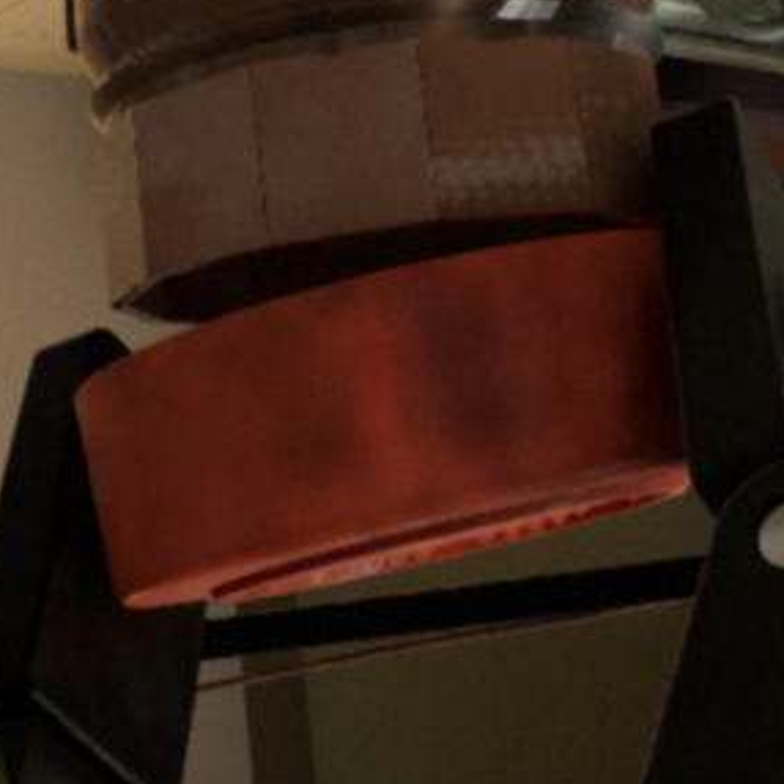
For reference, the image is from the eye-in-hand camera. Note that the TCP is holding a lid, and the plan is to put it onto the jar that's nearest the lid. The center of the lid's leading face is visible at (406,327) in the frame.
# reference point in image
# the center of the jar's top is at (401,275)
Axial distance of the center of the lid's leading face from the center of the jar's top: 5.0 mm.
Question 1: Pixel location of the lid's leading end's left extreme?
(76,405)
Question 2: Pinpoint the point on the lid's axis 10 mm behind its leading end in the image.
(433,444)
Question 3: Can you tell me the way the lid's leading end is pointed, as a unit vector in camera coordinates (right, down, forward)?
[-0.23, -0.93, 0.28]
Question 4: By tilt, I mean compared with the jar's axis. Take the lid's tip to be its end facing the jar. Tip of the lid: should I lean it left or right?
Right.
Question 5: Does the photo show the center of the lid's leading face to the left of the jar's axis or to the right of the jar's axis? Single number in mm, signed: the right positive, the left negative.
-0.1
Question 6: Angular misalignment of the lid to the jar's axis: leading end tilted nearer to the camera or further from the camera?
further
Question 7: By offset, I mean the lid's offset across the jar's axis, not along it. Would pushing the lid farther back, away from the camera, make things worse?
No
